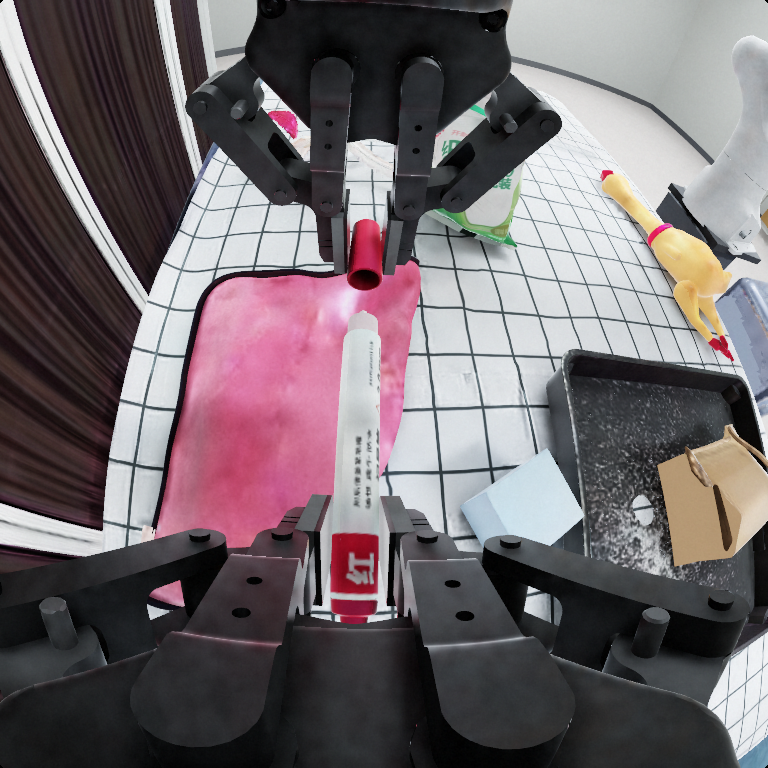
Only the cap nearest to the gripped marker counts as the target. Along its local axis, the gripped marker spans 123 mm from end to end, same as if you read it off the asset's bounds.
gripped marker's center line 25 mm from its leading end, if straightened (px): (362, 361)
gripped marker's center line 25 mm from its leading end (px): (361, 359)

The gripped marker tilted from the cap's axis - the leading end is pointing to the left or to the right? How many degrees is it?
1 deg right

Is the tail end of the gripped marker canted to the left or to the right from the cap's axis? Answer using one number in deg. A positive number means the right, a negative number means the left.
-1

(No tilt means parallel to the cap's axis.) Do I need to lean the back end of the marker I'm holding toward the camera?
No.

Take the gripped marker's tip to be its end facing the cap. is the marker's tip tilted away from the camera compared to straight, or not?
yes
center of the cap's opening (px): (364, 280)
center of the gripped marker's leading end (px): (363, 311)
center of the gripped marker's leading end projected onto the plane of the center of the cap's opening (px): (364, 282)

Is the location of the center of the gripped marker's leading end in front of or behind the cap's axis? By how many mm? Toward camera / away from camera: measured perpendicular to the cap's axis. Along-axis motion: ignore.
1.7 mm behind

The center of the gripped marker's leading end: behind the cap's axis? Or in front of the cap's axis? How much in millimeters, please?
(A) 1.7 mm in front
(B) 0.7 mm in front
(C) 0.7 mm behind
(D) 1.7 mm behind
D
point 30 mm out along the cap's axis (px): (362, 335)
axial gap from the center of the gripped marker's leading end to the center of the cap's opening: 16.6 mm
